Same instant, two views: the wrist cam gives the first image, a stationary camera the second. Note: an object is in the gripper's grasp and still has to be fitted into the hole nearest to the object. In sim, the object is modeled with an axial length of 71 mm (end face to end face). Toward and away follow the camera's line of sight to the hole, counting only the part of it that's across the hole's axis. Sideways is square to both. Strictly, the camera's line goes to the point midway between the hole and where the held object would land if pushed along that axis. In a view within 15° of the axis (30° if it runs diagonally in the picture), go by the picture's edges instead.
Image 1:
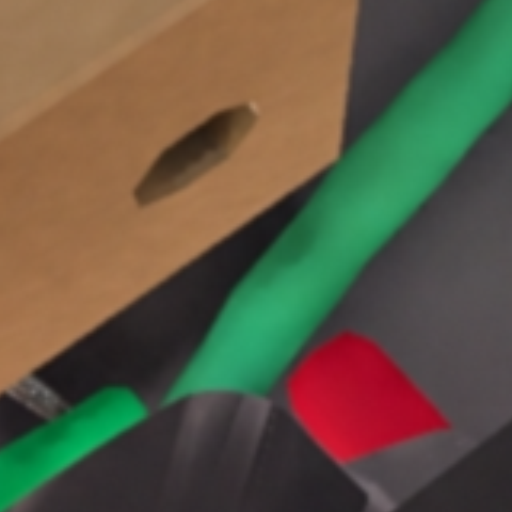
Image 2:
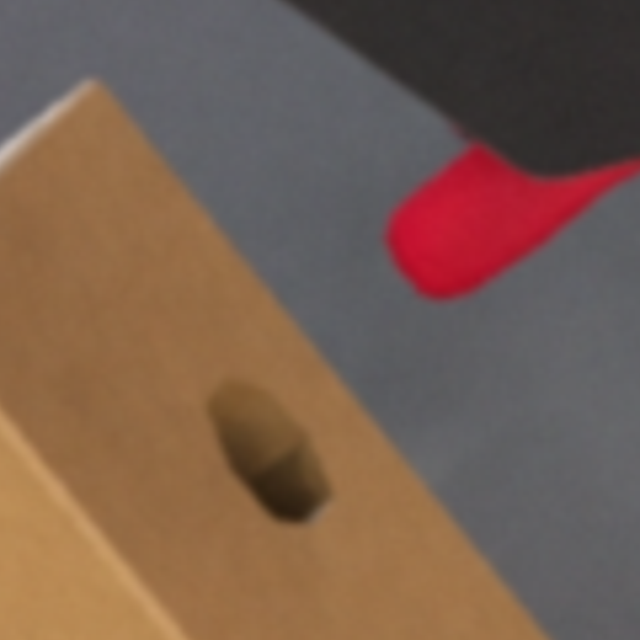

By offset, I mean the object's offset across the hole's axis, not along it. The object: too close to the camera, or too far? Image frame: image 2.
Too close
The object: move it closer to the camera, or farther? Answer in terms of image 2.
Farther
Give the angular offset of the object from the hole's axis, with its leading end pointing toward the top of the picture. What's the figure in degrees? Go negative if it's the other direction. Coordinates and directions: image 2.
+2
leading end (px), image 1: x=312, y=351
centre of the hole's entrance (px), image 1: x=196, y=155
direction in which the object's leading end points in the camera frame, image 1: [-0.61, -0.77, 0.21]
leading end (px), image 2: x=406, y=266
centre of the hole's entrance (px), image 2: x=270, y=453
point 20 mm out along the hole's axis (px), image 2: x=549, y=254
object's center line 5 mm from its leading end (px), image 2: x=481, y=216
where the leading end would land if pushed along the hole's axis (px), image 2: x=208, y=410
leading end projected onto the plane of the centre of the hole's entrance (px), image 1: x=160, y=153
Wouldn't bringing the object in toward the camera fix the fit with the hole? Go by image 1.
No
